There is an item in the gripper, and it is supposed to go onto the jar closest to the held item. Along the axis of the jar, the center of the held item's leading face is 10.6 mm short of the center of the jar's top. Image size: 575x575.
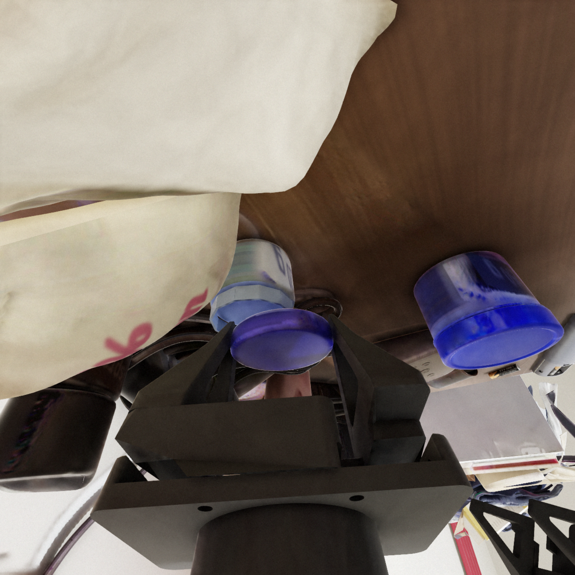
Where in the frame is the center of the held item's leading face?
(282, 333)

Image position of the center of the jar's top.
(252, 322)

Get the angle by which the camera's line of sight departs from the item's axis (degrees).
62

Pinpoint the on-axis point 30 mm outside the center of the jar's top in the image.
(251, 368)

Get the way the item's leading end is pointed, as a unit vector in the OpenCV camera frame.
[-0.06, -0.78, 0.62]

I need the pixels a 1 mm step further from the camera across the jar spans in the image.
0.8

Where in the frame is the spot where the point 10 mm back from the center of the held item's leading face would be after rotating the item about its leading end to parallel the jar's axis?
(283, 348)

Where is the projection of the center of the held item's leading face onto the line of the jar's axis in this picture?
(252, 337)

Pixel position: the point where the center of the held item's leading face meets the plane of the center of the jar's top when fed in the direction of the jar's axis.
(281, 317)

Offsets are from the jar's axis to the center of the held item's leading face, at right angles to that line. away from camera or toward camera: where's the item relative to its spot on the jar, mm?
toward camera, 5 mm

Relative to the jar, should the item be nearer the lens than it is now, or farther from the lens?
Farther

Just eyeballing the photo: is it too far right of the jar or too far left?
It's too far right.

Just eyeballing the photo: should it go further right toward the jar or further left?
It should go further left.

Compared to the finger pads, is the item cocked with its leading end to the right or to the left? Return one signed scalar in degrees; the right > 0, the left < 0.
0

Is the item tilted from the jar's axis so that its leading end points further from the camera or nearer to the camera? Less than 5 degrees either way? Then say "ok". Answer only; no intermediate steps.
ok
